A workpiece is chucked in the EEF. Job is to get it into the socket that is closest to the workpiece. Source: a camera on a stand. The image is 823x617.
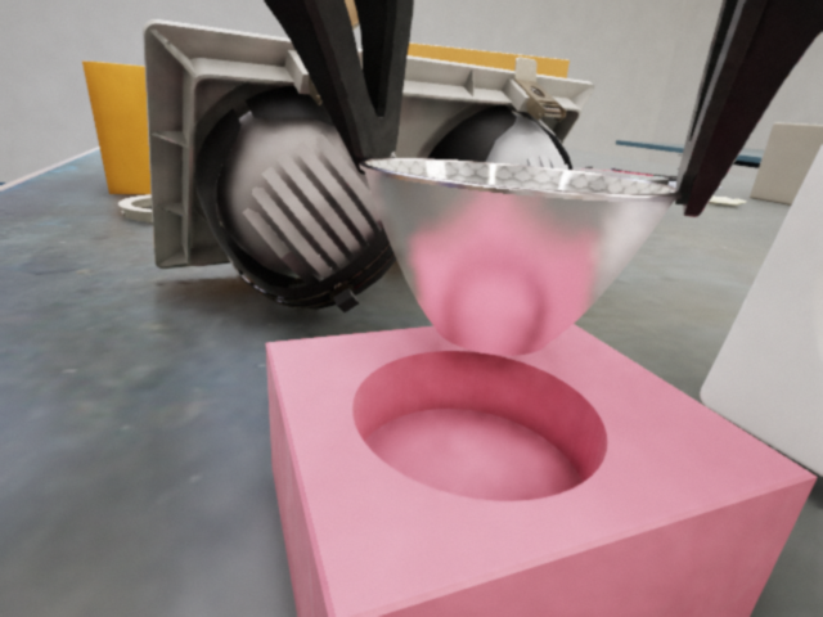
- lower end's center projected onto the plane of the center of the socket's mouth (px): (488, 350)
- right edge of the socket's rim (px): (606, 430)
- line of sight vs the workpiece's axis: 68°
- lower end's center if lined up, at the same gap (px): (480, 385)
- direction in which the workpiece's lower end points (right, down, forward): [-0.07, 0.94, 0.35]
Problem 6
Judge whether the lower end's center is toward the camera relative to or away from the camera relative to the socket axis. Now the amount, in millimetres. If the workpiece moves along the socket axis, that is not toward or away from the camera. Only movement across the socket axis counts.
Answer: away, 29 mm
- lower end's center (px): (490, 330)
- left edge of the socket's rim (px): (358, 388)
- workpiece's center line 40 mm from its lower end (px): (512, 177)
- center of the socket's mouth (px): (476, 408)
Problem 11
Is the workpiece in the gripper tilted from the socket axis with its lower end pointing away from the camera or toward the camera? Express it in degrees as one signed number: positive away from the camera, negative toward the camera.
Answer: -2
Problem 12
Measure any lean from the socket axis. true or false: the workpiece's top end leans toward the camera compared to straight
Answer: false
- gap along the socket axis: 6 mm
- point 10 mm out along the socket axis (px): (482, 368)
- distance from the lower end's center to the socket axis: 29 mm
